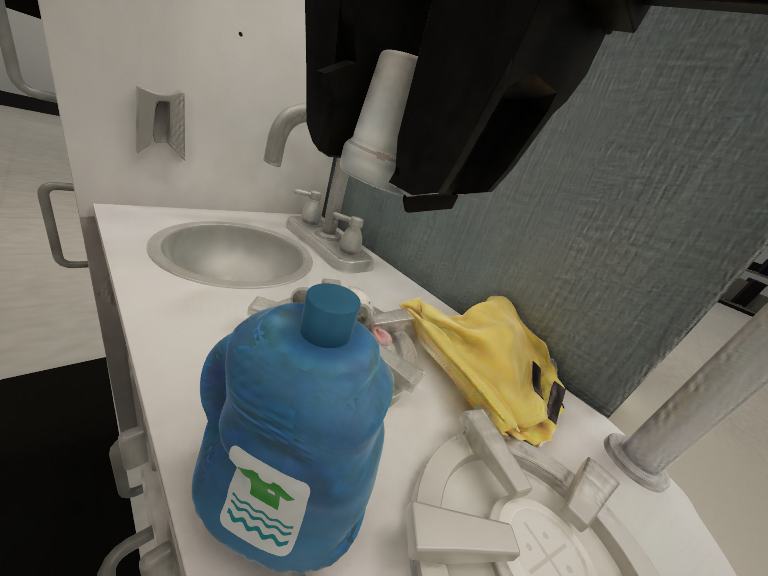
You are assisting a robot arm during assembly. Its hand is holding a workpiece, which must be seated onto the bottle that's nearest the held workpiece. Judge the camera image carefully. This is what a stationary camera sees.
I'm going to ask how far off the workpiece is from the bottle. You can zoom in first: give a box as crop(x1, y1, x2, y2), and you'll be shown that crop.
crop(200, 140, 430, 370)
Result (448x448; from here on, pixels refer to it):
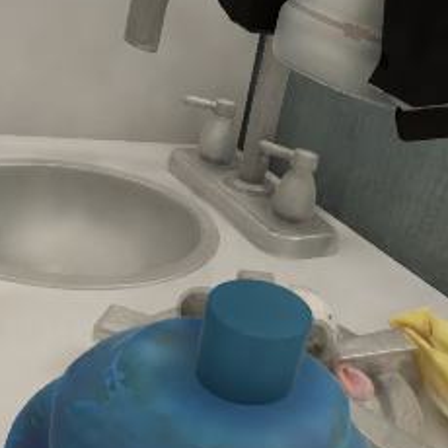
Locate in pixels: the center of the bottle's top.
x=262, y=304
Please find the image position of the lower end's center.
x=366, y=81
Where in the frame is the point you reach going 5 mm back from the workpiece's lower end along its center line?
x=378, y=41
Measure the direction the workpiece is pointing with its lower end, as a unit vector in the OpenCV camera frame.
[-0.31, 0.82, 0.48]
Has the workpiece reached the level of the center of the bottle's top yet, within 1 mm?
No
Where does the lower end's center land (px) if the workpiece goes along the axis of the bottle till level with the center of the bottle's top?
x=303, y=295
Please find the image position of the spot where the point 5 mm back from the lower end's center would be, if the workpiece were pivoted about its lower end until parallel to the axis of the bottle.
x=377, y=41
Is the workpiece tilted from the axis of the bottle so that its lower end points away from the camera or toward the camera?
Away
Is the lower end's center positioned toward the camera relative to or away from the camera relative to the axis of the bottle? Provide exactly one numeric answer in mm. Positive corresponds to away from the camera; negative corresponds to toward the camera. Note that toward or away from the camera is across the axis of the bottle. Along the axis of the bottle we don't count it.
5.8
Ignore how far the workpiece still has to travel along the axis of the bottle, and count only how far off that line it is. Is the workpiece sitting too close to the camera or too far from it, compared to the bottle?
Too far
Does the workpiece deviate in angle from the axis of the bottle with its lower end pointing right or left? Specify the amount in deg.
Left, 1°
